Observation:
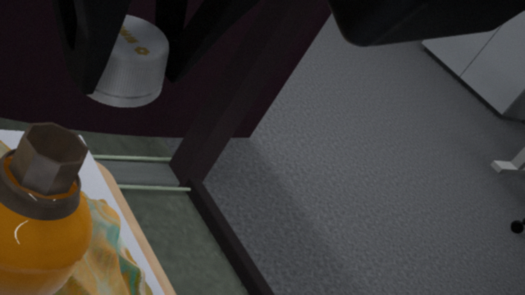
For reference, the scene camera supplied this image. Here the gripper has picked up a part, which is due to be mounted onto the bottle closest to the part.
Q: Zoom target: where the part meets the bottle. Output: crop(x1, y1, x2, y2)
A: crop(0, 0, 280, 280)
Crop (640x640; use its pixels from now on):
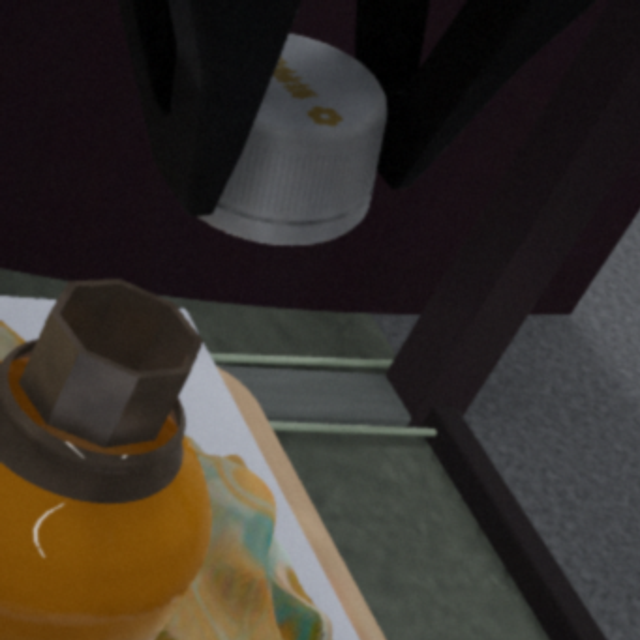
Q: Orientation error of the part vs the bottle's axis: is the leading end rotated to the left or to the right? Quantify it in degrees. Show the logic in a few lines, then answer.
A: Leading end at [270, 184]
10 mm back along its center line: [280, 131]
If it were straight, that would be at [296, 133]
The difference has a component of 15.4 px to the left
At about 6.74 px/mm, that's 15.4 / 6.74 = 2.3 mm
Its tail end leans asin(2.3 / 10) = 13° that way, so its leading end points to the right
Final answer: 13° right
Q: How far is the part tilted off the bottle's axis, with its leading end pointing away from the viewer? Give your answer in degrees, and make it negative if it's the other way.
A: 8
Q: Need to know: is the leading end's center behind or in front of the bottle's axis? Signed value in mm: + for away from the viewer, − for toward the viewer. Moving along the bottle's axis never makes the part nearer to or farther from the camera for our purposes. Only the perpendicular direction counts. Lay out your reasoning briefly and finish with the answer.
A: Leading end at [270, 184], bottle at [129, 326]
Gap along the axis ≈ 36.6 mm
Pushed straight on, it lands at [184, 355]
Its miss has a component of 3.6 px toward the viewer
Scale that way ≈ 3.46 px/mm
Offset = 3.6 / 3.46 = 1.0 mm
Final answer: -1.0
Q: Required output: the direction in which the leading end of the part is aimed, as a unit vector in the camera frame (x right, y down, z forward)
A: [-0.29, 0.74, 0.61]
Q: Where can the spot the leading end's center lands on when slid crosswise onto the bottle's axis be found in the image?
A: [212, 152]
